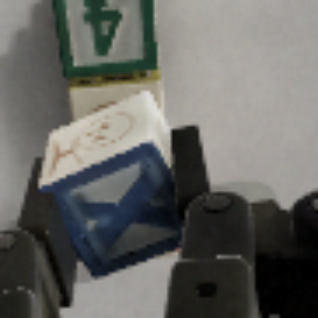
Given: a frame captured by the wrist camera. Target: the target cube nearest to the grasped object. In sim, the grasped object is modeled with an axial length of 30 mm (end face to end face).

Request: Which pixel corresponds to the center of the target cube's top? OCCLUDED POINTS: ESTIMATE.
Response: (116, 107)

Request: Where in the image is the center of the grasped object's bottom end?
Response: (121, 154)

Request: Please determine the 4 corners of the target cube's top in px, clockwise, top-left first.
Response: (66, 88), (161, 78), (165, 125), (73, 134)

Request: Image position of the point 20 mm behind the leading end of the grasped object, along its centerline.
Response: (121, 192)

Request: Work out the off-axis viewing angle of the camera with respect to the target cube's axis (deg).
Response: 22.8 degrees

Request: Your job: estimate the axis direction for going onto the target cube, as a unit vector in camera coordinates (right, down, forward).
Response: [0.11, -0.45, 0.89]

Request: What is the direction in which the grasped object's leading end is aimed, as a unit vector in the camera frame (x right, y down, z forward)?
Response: [0.10, -0.46, 0.88]

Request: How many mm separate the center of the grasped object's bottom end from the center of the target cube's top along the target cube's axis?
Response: Hard to tell from this far: probably 22 to 44 mm. A closer look would help.

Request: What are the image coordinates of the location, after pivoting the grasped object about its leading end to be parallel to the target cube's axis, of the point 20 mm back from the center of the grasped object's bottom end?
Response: (120, 191)

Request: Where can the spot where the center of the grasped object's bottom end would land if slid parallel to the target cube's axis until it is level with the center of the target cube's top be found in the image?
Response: (123, 107)

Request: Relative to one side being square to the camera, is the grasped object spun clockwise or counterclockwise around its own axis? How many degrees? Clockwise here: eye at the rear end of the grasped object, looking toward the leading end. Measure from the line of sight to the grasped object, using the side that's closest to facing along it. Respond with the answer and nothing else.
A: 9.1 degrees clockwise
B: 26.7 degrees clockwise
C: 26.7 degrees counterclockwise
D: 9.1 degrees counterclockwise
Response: C

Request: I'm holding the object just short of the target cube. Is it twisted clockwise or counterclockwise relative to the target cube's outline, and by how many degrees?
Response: Counterclockwise, 19.8 degrees.

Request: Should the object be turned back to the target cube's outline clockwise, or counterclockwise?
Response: clockwise

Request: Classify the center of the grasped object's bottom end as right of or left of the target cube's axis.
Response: right

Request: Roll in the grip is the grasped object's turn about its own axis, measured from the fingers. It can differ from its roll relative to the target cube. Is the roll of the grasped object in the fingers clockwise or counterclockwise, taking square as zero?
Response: counterclockwise
